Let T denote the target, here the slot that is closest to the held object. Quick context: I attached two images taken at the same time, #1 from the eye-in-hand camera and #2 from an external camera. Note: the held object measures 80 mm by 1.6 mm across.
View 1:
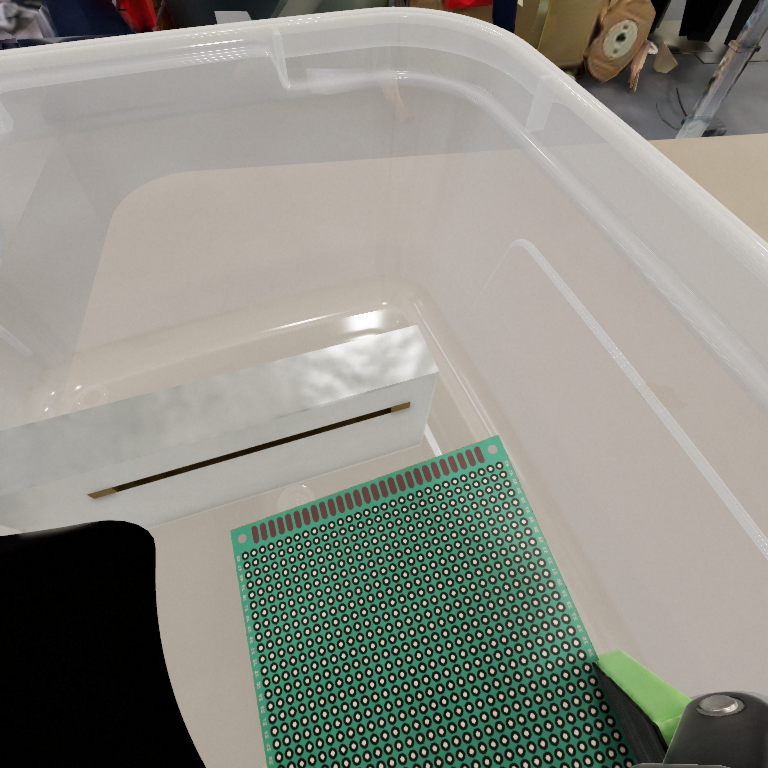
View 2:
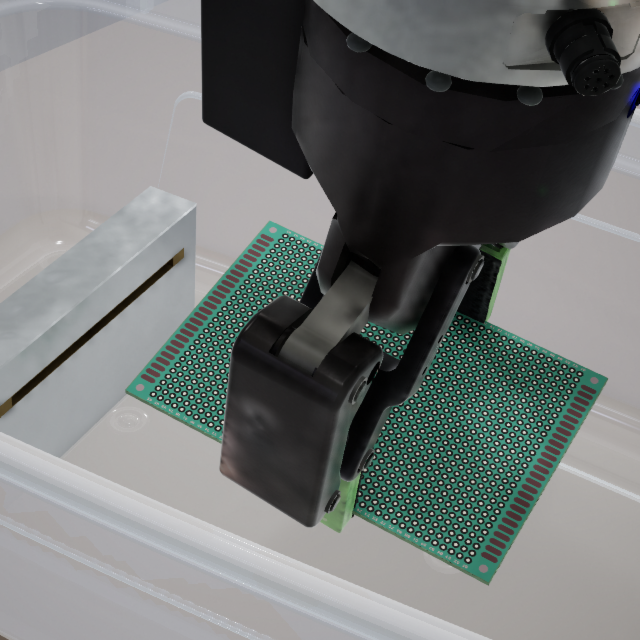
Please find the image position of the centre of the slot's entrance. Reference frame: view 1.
(260, 447)
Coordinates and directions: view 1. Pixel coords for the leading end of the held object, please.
(363, 483)
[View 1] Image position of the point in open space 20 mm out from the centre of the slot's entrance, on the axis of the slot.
(274, 512)
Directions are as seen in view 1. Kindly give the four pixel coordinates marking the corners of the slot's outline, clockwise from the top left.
(111, 487), (391, 407), (391, 412), (117, 491)
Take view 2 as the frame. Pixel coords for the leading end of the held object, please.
(200, 302)
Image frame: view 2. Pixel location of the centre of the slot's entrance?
(98, 326)
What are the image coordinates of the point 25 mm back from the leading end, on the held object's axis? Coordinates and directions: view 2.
(268, 336)
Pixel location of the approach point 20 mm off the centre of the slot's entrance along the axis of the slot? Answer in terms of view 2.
(152, 350)
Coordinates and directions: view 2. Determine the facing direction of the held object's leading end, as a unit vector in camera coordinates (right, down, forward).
[-0.86, -0.42, 0.30]
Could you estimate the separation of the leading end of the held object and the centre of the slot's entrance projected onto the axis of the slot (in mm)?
20.5 mm
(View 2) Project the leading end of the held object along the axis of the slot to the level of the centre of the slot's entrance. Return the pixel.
(146, 280)
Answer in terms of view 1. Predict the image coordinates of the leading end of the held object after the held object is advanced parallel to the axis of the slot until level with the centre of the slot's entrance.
(343, 420)
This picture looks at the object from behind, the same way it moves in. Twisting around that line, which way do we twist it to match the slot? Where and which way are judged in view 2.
Clockwise.
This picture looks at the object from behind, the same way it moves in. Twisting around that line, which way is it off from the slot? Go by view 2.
Counterclockwise.
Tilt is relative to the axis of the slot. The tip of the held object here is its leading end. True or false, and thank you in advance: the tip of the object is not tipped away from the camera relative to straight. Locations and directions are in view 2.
True
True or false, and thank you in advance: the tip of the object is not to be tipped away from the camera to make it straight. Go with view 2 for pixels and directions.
False
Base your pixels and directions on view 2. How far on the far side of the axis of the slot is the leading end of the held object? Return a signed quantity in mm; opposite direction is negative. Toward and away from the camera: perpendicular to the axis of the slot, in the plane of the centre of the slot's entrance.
17.1
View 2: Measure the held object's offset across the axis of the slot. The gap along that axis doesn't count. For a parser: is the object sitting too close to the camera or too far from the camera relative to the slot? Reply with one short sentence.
It is too far from the camera.
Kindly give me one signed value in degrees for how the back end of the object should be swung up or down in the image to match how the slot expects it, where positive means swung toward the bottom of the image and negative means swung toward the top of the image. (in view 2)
-4°
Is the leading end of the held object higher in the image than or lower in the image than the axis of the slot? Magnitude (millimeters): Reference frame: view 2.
higher, 19.1 mm
